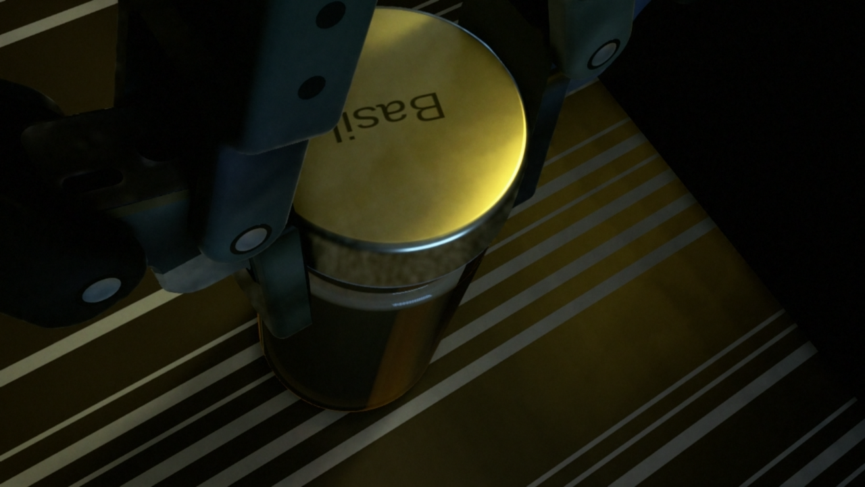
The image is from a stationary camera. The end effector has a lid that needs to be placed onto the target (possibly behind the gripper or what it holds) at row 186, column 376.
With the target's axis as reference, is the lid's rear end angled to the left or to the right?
left

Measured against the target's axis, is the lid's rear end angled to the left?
yes

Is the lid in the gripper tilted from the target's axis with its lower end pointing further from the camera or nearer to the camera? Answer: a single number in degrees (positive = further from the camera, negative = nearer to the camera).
-1

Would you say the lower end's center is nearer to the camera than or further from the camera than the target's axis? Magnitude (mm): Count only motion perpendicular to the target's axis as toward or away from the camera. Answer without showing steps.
0 mm

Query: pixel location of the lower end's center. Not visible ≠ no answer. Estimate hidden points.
x=384, y=164

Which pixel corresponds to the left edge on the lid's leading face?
x=250, y=142

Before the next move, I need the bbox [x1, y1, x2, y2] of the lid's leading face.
[247, 56, 517, 288]

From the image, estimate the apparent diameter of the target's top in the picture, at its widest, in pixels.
247 px

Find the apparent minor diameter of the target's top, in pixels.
216 px

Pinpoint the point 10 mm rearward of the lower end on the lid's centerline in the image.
x=386, y=131

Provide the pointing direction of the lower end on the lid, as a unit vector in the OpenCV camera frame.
[-0.08, 0.43, 0.90]

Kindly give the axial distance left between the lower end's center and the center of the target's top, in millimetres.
9 mm

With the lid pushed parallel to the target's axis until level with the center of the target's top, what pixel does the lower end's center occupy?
x=379, y=189

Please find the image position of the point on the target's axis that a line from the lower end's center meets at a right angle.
x=381, y=161
